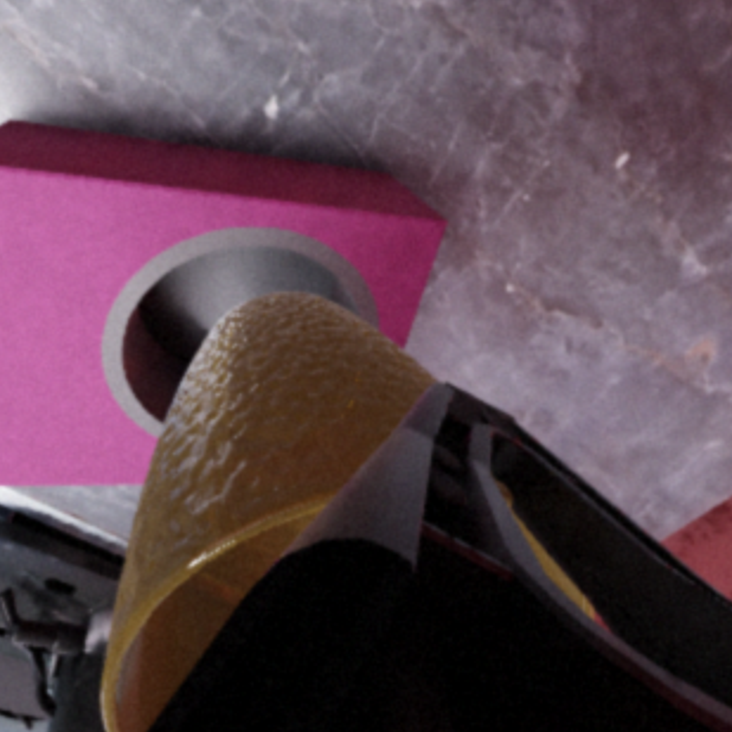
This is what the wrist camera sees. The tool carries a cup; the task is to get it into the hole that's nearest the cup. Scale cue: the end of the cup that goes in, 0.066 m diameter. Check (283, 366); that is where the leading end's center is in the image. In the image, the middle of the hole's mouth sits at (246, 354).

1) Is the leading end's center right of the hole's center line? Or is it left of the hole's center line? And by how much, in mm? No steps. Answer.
9.8 mm right
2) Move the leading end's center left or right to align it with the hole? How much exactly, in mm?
9.8 mm left
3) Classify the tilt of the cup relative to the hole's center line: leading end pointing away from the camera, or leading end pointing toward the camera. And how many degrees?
5° away
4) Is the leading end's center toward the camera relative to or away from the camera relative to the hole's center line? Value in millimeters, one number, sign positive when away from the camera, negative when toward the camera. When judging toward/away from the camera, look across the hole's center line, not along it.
4.9
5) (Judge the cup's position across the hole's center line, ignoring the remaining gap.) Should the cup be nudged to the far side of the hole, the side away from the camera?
No
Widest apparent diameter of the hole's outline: 242 px
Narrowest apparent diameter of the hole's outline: 194 px
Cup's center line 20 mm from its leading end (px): (294, 410)
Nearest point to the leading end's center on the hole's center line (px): (247, 360)
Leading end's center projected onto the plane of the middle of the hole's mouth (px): (281, 359)
